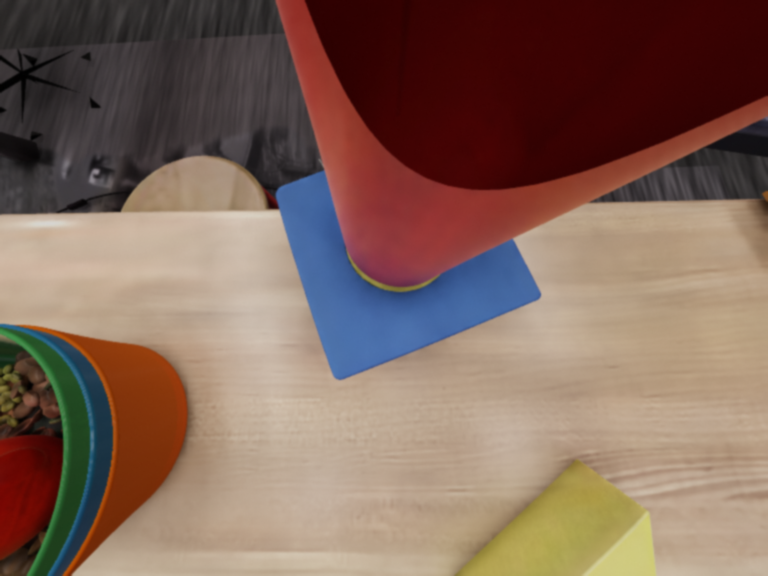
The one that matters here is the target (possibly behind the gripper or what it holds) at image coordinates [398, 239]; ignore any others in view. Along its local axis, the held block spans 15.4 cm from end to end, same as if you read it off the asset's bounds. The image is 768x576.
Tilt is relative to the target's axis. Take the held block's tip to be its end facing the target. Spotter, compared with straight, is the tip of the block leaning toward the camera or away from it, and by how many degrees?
Away from the camera, 2.5°

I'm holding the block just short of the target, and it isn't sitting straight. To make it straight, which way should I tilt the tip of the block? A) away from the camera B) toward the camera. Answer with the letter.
B

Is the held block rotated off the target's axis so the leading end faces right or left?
left

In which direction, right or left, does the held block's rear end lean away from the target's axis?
right

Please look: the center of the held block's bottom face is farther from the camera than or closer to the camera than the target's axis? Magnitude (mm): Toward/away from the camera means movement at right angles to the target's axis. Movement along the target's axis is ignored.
farther, 0.2 mm
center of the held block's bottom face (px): (399, 232)
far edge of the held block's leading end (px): (404, 181)
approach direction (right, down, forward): [0.02, 0.19, 0.98]
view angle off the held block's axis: 23.2°
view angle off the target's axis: 23.2°
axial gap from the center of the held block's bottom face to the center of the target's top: 5.5 mm
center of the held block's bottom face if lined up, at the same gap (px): (398, 233)
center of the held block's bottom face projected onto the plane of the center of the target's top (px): (398, 239)
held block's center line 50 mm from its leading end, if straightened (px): (418, 50)
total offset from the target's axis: 0.3 mm
